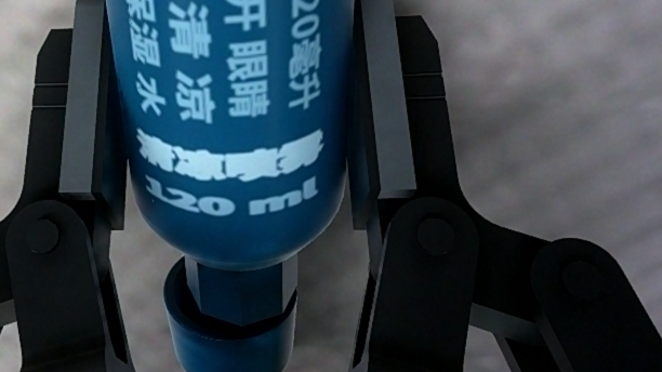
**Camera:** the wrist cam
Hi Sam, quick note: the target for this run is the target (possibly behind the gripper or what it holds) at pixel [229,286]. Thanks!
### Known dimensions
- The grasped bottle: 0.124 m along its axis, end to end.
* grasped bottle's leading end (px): (241, 284)
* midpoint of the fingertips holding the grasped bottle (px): (231, 40)
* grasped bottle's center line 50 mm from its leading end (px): (231, 76)
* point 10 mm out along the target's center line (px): (227, 252)
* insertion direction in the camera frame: [0.11, 0.83, 0.54]
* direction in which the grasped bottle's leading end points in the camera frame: [0.10, 0.83, 0.54]
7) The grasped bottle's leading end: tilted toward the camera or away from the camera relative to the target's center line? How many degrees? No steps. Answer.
0.0°
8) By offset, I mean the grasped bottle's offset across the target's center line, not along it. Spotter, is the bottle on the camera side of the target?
Yes
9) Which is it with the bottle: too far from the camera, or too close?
Too close to the camera, 2.2 mm.
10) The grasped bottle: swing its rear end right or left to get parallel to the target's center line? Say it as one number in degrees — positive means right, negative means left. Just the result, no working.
-0.4
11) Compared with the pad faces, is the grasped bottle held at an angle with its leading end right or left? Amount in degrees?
right, 0.3°
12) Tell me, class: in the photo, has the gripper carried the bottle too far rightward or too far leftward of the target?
It has carried it too far rightward.
